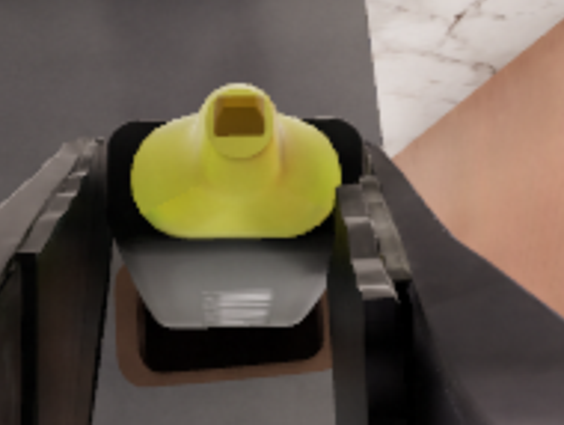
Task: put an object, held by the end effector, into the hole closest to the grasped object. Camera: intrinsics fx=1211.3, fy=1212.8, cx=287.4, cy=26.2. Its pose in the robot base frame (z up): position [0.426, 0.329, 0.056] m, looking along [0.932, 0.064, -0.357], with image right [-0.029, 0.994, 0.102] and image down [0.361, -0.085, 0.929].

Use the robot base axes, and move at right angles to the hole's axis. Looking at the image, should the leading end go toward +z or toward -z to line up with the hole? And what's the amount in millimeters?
3.4 mm +z

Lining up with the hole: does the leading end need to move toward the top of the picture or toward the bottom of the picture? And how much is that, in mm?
3.4 mm down

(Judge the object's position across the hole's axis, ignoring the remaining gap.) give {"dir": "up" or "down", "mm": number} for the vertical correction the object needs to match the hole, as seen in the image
{"dir": "down", "mm": 3.4}

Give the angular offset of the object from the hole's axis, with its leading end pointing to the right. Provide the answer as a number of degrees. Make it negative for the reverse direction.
-1

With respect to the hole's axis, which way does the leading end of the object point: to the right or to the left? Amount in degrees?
1° left

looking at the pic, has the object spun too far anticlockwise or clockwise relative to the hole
clockwise

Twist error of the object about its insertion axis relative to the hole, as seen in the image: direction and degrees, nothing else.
clockwise 4°

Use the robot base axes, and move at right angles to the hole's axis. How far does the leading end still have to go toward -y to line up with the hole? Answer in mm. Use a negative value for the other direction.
+0.4

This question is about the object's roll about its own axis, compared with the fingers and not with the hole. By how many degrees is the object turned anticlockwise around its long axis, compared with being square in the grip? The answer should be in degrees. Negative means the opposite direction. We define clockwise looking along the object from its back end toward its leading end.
+1

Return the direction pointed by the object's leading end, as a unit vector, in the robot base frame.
[1.00, -0.02, 0.00]

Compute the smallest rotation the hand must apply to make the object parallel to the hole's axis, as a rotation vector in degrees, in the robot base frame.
[0, 0, 1]
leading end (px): (230, 290)
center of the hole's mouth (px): (229, 313)
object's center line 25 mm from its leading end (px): (231, 262)
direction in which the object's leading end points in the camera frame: [-0.05, 0.37, 0.93]
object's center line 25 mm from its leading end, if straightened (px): (227, 262)
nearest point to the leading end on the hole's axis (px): (229, 311)
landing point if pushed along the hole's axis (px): (230, 292)
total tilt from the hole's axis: 1°
